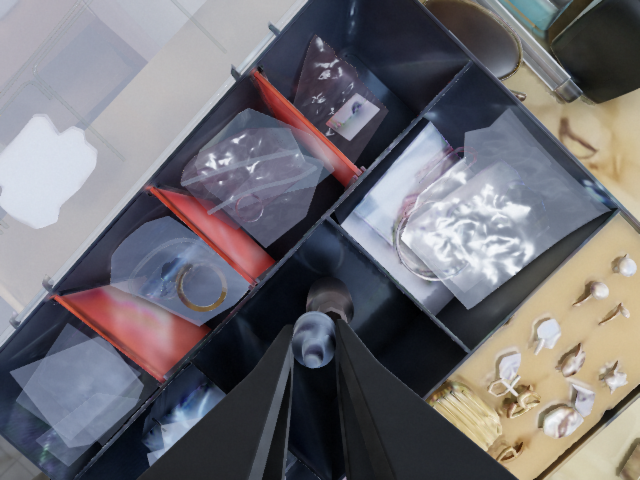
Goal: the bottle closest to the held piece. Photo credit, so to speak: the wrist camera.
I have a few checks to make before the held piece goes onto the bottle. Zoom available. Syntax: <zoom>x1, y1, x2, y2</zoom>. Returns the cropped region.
<zoom>260, 280, 370, 390</zoom>
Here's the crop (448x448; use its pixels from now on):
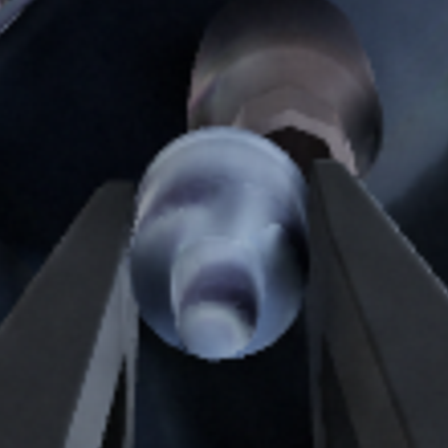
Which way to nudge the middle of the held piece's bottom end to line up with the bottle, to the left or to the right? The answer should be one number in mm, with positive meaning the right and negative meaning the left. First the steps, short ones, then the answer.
Leading end at (224,212), bottle at (288,175)
Gap along the axis ≈ 2.2 mm
Pushed straight on, it lands at (225,203)
Its miss has a component of 62.8 px to the left
Scale that way ≈ 10.4 px/mm
Offset = 62.8 / 10.4 = 6.0 mm
=> 6.0
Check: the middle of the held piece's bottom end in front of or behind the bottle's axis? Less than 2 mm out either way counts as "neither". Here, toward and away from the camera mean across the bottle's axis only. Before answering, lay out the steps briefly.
Leading end at (224,212), bottle at (288,175)
Gap along the axis ≈ 2.2 mm
Pushed straight on, it lands at (225,203)
Its miss has a component of 29.8 px away from the viewer
Scale that way ≈ 10.13 px/mm
Offset = 29.8 / 10.13 = 2.9 mm
=> Behind
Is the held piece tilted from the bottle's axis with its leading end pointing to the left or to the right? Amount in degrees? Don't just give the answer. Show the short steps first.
Leading end at (224,212)
20 mm back along its center line: (218,314)
If it were straight, that would be at (215,315)
The difference has a component of 3.0 px to the right
At about 12.92 px/mm, that's 3.0 / 12.92 = 0.2 mm
Its tail end leans asin(0.2 / 20) = 1° that way, so its leading end points to the left
=> Left, 1°
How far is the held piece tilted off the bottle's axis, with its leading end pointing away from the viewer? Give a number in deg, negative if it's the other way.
0
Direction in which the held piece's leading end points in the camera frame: [0.01, -0.07, 1.00]
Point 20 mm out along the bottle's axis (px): (293,267)
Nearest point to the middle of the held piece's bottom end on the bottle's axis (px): (289,184)
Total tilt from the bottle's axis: 1°
